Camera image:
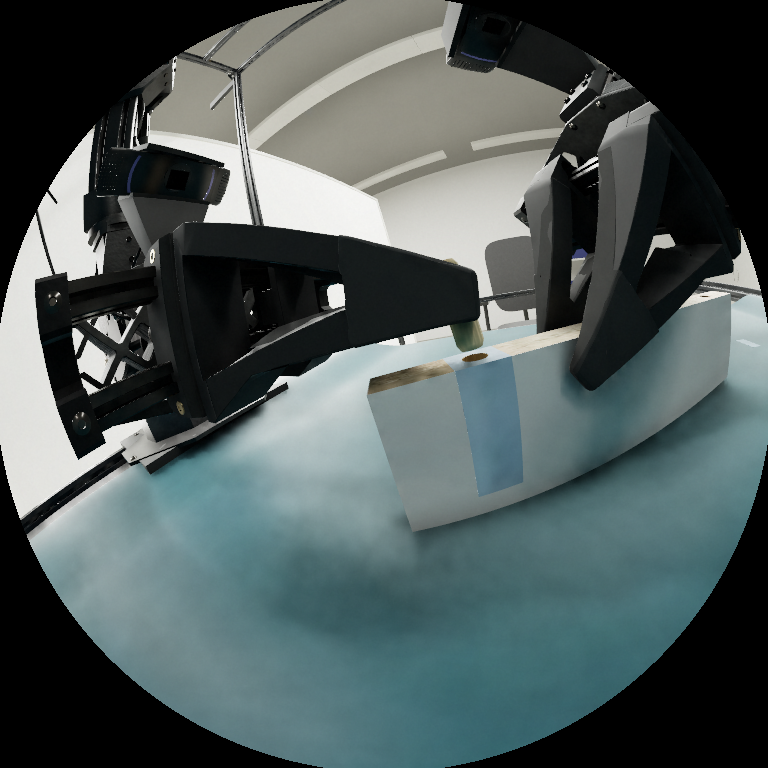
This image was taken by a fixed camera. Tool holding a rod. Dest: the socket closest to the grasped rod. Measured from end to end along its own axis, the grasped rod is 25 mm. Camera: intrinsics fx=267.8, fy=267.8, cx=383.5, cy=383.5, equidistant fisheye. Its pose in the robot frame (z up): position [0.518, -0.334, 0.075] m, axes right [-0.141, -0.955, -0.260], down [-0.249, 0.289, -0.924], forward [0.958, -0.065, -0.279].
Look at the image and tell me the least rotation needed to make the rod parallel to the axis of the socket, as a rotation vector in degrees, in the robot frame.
[5, -4, 0]
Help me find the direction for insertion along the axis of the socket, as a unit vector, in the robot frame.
[0.00, 0.00, -1.00]
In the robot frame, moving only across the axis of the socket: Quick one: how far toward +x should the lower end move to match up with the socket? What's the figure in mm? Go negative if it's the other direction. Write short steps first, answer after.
Move to the right ≈ 0.4 mm, along [-0.42, -0.91, 0.00]
Move further from the camera ≈ 3.8 mm, along [0.91, -0.42, 0.00]
x: 0.4 × -0.42 + 3.8 × 0.91 = 3.3 mm
So: 3.3
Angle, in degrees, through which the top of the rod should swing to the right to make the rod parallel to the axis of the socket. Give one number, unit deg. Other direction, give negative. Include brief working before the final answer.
Lower end at [471, 347]
10 mm back along its center line: [460, 313]
If it were straight, that would be at [464, 312]
The difference has a component of 4.1 px to the left
At about 3.65 px/mm, that's 4.1 / 3.65 = 1.1 mm
Its top leans asin(1.1 / 10) = 6° that way, so its lower end points to the right
So: 6
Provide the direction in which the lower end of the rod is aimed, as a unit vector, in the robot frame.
[-0.06, -0.09, -0.99]
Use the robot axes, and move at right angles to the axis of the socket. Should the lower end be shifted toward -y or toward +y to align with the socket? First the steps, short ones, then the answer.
Move to the right ≈ 0.4 mm, along [-0.42, -0.91, 0.00]
Move further from the camera ≈ 3.8 mm, along [0.91, -0.42, 0.00]
y: 0.4 × -0.91 + 3.8 × -0.42 = -2.0 mm
So: -y
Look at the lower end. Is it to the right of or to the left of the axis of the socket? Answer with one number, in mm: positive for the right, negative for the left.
-0.4
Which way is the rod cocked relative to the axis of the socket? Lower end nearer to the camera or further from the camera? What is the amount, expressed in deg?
Nearer, 1°
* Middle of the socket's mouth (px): [475, 357]
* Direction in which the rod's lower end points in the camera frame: [0.36, 0.91, 0.22]
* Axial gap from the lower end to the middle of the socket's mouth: 3.8 mm
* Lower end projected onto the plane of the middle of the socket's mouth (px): [474, 361]
